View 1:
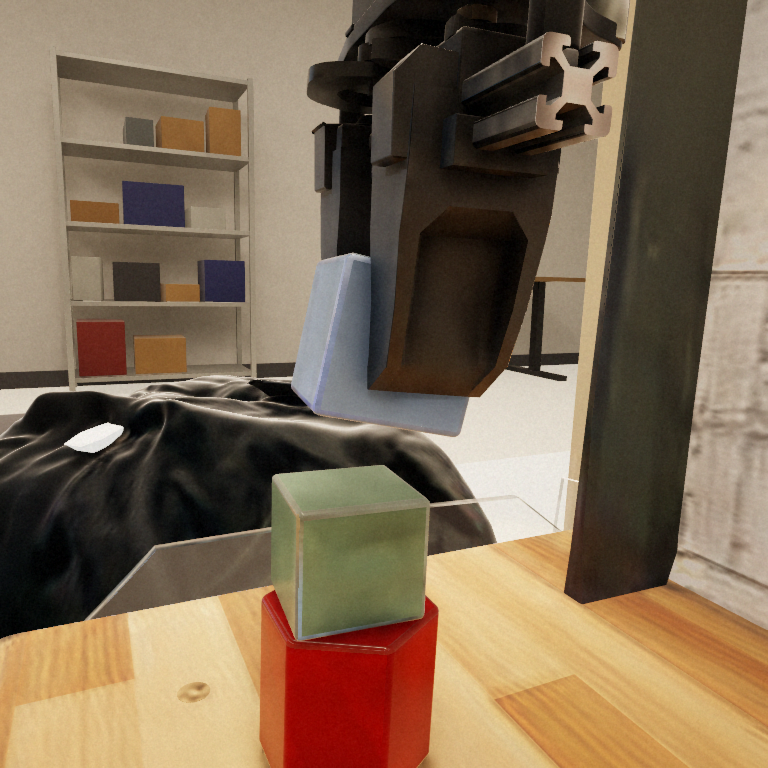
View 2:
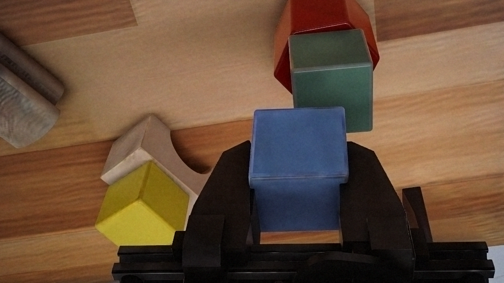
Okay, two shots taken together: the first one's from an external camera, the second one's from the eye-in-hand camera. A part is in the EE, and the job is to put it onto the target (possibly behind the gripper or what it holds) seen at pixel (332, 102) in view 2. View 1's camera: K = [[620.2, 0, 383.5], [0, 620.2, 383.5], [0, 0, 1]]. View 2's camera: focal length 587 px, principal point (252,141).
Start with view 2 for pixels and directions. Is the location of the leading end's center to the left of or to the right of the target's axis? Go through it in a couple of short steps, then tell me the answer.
Leading end at (298,137), target at (332,102)
Gap along the axis ≈ 19.7 mm
Pushed straight on, it lands at (295,106)
Its miss has a component of 37.1 px to the left
Scale that way ≈ 2.76 px/mm
Offset = 37.1 / 2.76 = 13.4 mm
Final answer: left
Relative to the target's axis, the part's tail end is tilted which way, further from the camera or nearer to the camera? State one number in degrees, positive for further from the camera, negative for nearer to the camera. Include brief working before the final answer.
If it were straight, the part would be seen about 35° from end-on
It's seen about 47° from end-on
Its tail end leans 47 - 35 = 12° further from the camera, so its leading end points nearer to the camera
Final answer: 12
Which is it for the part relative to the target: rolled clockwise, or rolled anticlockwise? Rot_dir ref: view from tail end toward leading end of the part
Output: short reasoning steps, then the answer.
Across its leading end, its midline runs from (255,138) to (341,135)
Matched to the target, that would run from (255,140) to (341,134)
So it's rolled about 3° clockwise
Final answer: clockwise
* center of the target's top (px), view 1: (346,485)
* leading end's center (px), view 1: (368,413)
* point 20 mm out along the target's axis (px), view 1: (347,400)
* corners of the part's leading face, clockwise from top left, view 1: (289,390), (411,411), (461,439), (312,415)
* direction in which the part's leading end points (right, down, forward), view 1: [-0.21, 0.97, 0.08]
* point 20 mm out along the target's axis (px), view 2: (338,133)
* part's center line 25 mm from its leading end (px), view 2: (302,195)
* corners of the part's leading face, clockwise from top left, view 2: (253,107), (344,104), (338,163), (256,166)
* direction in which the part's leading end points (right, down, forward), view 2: [0.00, -0.73, 0.68]
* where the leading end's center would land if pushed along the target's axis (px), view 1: (367,505)
